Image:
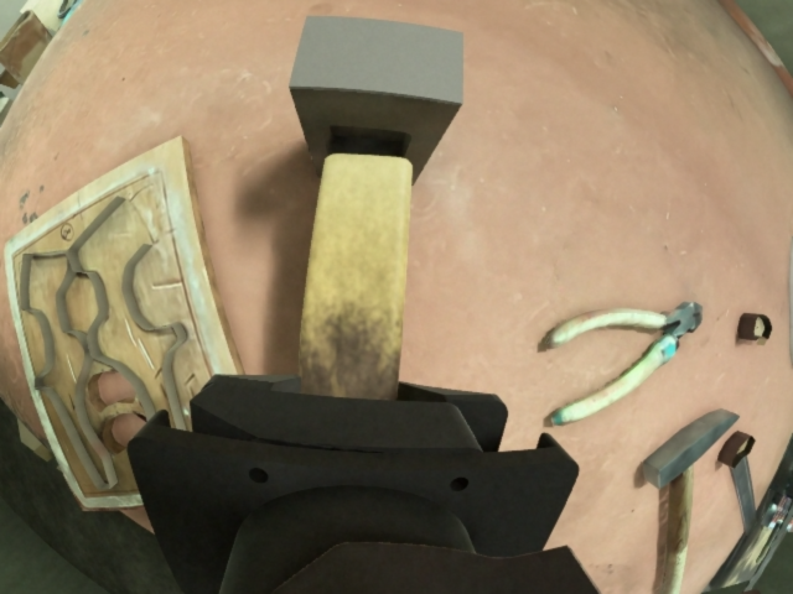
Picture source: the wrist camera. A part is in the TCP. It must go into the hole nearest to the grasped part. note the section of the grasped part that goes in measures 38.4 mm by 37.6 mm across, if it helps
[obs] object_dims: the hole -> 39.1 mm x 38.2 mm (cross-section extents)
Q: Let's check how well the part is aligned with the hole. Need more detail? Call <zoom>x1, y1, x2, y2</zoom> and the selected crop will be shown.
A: <zoom>230, 90, 570, 430</zoom>
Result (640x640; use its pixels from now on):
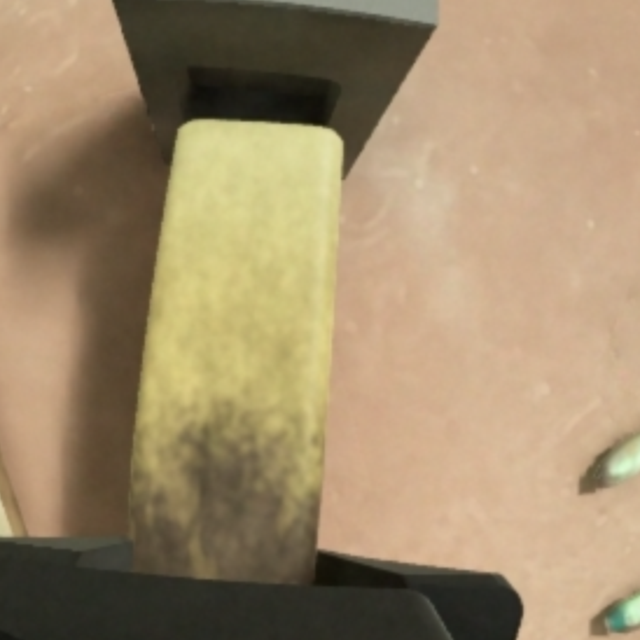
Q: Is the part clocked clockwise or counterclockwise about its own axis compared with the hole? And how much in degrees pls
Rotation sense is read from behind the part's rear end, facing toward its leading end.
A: 7° counterclockwise
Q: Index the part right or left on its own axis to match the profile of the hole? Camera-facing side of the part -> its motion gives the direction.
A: Right
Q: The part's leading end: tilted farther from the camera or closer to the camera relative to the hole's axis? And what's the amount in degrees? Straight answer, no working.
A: 1° farther
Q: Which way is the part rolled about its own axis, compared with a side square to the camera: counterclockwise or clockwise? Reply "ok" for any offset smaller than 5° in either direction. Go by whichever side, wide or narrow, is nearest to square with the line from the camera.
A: Counterclockwise
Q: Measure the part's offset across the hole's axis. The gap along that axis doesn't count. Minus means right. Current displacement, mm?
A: -3.4 mm
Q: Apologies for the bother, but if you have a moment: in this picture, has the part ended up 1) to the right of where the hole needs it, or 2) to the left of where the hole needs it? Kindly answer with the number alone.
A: 1
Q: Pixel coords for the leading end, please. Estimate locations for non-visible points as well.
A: [265, 148]
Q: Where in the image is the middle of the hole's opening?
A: [255, 104]
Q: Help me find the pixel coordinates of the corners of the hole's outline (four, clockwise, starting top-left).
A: [171, 64], [345, 80], [322, 138], [183, 126]
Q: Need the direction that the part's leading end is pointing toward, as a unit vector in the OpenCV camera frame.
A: [0.09, -1.00, 0.00]
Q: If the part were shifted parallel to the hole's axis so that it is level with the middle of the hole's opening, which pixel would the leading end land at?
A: [269, 105]
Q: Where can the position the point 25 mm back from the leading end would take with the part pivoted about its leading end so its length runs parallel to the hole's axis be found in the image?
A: [255, 248]
